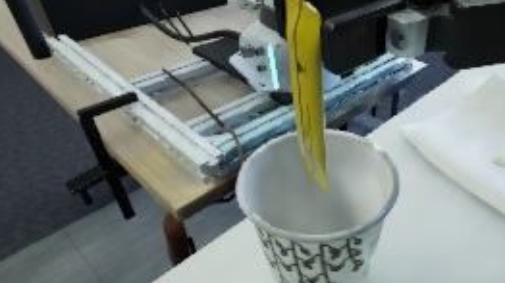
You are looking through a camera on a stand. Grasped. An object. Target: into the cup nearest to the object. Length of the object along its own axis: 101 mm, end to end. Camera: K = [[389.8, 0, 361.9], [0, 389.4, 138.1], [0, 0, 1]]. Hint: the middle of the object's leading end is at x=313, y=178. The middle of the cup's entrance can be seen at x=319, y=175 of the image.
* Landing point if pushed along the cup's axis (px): x=314, y=179
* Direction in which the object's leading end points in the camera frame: [-0.02, 0.77, 0.64]
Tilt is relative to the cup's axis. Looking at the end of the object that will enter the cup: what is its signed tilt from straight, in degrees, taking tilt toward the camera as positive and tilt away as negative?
-3°
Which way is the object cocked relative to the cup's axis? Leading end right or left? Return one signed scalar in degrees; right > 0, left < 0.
+2
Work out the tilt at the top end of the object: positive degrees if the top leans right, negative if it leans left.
-2°
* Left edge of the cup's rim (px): x=243, y=179
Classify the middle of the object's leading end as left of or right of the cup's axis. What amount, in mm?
Left, 3.2 mm
